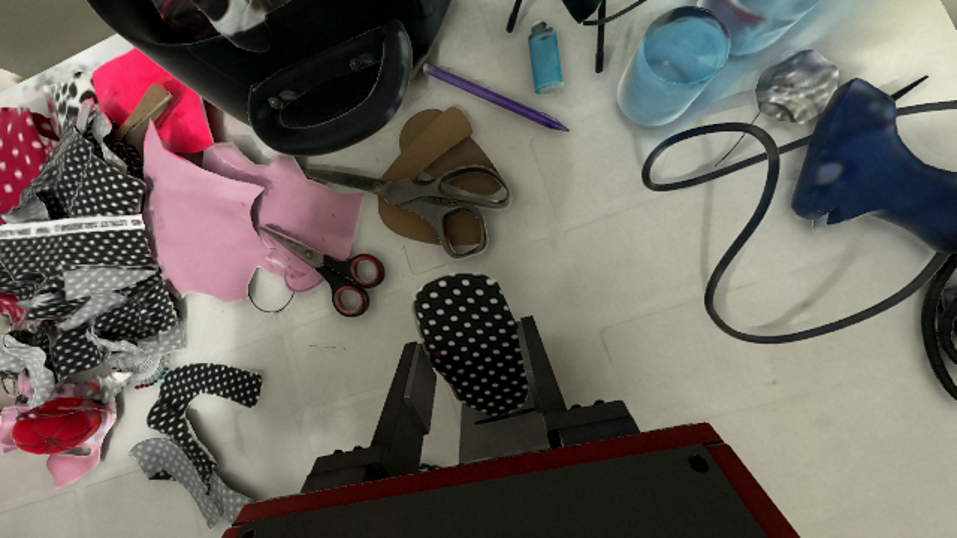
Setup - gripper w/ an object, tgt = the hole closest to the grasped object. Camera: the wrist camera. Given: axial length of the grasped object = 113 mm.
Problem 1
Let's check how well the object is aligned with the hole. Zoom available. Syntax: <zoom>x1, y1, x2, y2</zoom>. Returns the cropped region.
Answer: <zoom>380, 228, 690, 538</zoom>
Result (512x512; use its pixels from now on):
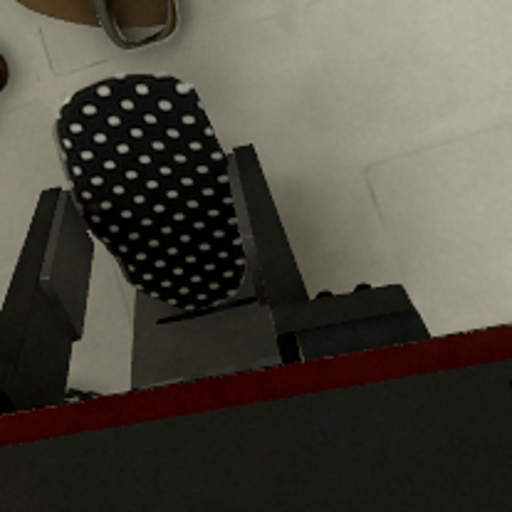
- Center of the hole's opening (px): (209,310)
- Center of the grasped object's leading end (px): (202,307)
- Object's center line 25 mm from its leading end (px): (187,268)
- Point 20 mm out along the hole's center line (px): (193,277)
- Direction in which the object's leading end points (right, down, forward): [0.27, 0.81, 0.52]
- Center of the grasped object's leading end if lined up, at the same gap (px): (201,294)

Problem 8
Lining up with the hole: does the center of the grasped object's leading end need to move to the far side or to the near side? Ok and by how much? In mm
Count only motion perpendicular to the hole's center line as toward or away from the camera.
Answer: 6.1 mm to the far side

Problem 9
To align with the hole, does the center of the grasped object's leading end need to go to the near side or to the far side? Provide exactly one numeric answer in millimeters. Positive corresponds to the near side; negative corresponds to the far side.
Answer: -6.1

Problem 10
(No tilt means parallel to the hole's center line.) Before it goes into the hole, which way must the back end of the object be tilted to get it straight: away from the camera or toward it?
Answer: The back end must be tilted 7° away from the camera.

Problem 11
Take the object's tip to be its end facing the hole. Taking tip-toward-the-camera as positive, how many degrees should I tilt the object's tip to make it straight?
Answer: 7 degrees

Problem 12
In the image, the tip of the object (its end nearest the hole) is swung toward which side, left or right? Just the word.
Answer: left
